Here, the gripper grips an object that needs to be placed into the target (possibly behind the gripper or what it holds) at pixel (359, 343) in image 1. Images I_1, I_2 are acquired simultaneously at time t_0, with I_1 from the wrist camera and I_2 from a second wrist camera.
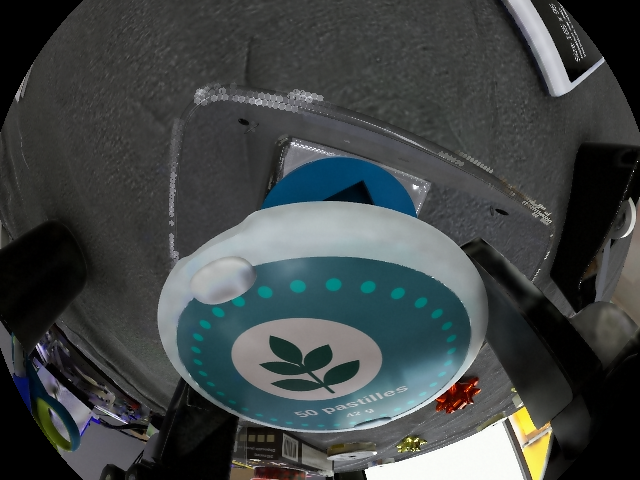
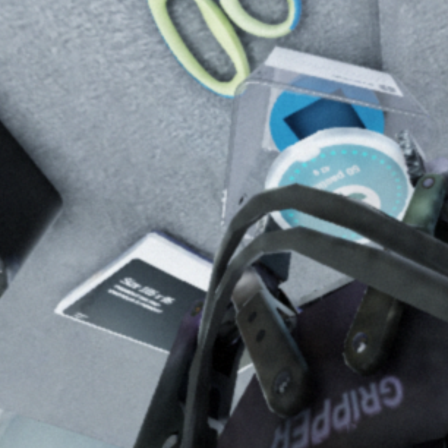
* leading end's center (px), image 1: (324, 367)
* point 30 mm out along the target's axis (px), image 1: (377, 454)
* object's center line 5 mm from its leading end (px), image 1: (324, 385)
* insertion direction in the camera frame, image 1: [-0.01, -0.44, 0.90]
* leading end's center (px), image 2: (343, 190)
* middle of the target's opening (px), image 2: (325, 179)
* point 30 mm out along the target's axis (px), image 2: (324, 222)
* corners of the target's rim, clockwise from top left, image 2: (240, 80), (438, 122), (383, 248), (222, 232)
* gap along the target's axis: 8.0 mm
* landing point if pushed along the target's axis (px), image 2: (343, 180)
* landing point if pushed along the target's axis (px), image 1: (323, 341)

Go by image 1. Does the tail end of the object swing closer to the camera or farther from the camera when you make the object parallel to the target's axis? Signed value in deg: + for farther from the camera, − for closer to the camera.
0

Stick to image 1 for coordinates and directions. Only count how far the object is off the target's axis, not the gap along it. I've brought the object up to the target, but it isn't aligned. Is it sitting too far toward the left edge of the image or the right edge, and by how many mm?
The left edge, 9.2 mm

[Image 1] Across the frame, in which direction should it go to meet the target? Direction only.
right

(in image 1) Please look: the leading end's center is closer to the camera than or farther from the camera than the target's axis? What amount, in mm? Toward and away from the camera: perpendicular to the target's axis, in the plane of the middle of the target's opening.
closer, 2.5 mm

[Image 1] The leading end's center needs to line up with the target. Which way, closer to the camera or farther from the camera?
farther

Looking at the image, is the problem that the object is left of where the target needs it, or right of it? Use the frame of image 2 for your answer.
It's right of it.

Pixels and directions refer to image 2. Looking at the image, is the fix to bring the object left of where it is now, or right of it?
The fix is to bring it left.
